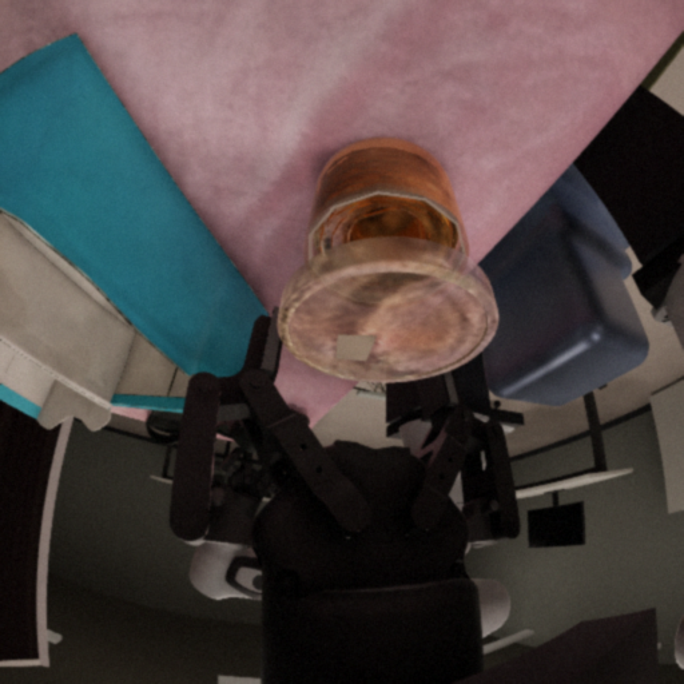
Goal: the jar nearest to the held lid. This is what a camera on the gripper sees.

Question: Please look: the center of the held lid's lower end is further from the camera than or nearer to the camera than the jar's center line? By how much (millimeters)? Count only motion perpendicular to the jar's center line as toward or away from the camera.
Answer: nearer, 6.8 mm
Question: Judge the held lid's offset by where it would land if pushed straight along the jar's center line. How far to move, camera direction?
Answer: 6.8 mm away from the camera.
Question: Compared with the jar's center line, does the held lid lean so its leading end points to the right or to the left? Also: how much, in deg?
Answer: left, 1 degree
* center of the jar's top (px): (386, 257)
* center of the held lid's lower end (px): (387, 316)
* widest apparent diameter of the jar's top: 156 px
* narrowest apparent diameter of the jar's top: 111 px
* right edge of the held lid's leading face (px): (490, 313)
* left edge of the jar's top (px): (308, 261)
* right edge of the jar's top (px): (464, 257)
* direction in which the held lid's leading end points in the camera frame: [0.04, -0.86, 0.50]
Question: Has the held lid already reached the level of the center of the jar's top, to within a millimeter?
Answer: no
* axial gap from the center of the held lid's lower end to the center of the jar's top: 41.0 mm
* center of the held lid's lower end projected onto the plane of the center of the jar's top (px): (385, 248)
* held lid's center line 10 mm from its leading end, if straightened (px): (388, 337)
